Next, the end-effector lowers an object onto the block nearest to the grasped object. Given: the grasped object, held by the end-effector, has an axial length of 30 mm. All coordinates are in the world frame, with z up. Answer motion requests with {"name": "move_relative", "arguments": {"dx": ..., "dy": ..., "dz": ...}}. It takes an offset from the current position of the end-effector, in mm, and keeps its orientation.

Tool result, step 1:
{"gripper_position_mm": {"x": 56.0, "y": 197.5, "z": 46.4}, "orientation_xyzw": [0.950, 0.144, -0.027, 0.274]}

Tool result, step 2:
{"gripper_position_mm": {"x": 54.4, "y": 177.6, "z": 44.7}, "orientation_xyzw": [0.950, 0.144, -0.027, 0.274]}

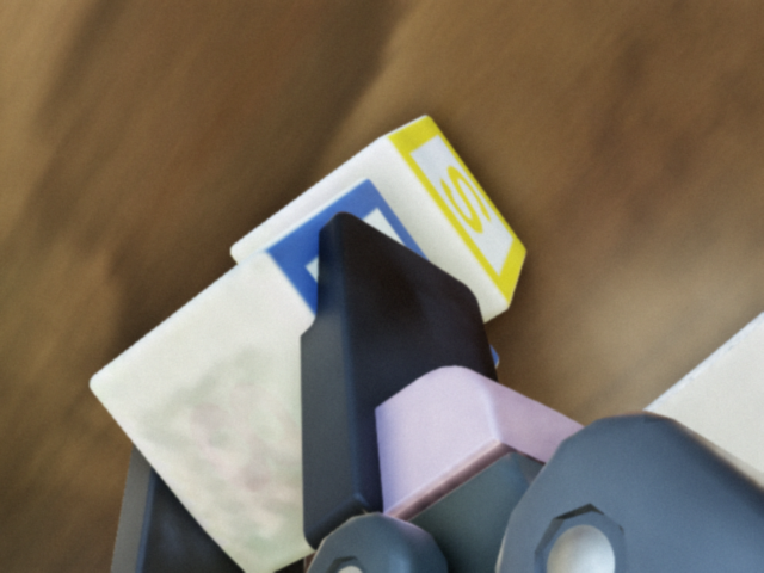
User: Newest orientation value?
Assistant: [0.950, 0.144, -0.027, 0.274]
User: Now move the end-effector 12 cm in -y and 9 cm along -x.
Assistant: {"name": "move_relative", "arguments": {"dx": -90.0, "dy": -120.0, "dz": 0.0}}
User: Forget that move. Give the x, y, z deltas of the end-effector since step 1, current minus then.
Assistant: {"x": -1.6, "y": -19.9, "z": -1.7}
